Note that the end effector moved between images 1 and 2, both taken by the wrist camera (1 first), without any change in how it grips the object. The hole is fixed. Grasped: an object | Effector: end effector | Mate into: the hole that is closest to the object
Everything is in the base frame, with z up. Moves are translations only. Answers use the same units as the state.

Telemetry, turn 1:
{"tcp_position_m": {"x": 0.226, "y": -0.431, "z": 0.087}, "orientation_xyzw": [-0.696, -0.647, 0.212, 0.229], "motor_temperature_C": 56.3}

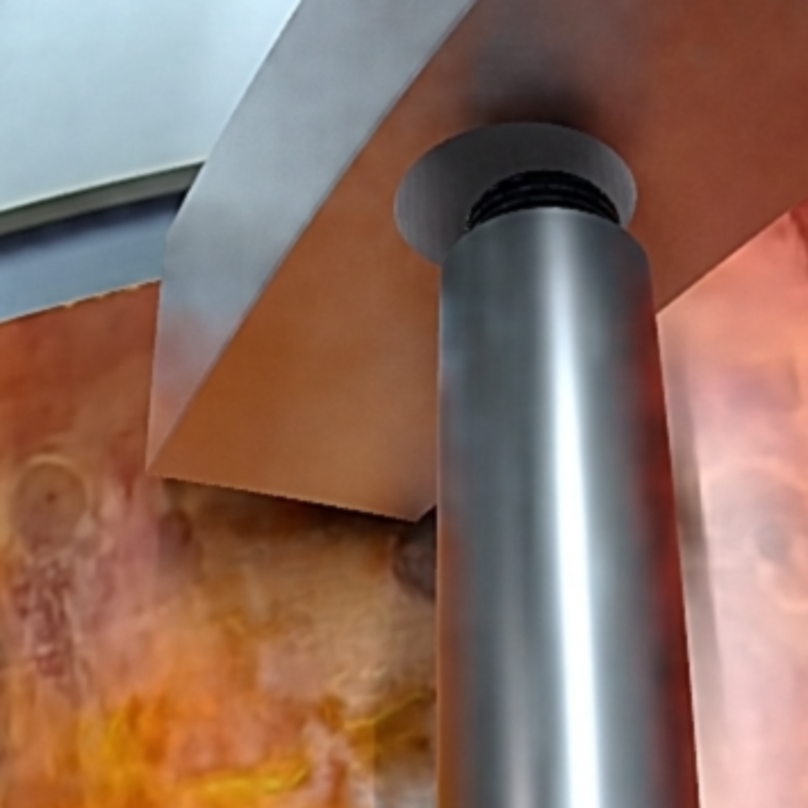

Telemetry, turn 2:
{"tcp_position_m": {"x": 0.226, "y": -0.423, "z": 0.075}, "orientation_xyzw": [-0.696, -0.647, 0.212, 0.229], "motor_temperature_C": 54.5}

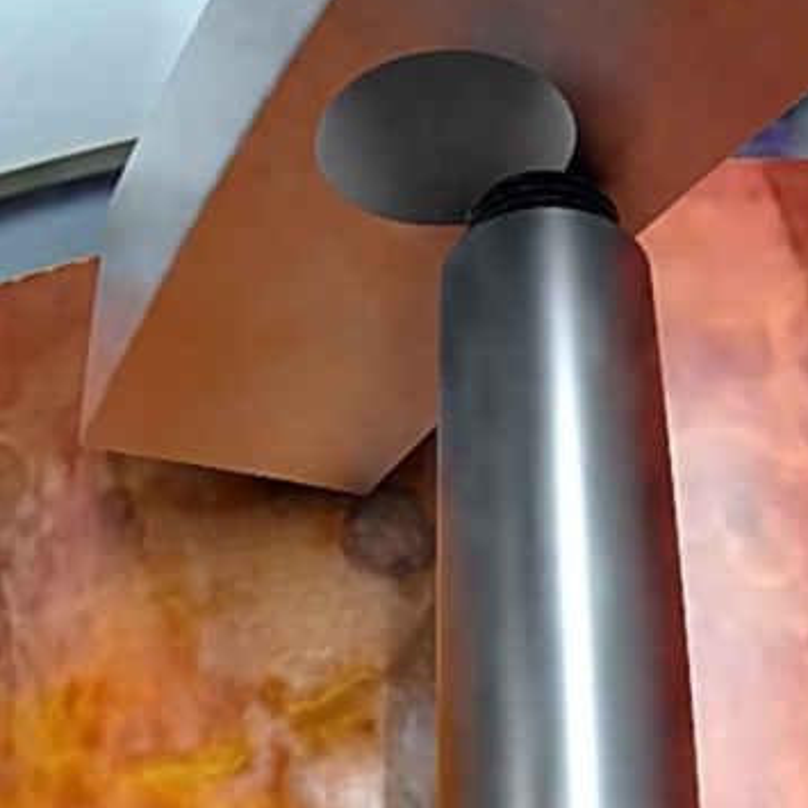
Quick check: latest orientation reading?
[-0.696, -0.647, 0.212, 0.229]
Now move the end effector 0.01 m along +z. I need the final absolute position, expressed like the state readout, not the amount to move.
{"x": 0.226, "y": -0.423, "z": 0.085}
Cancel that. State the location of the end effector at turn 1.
{"x": 0.226, "y": -0.431, "z": 0.087}
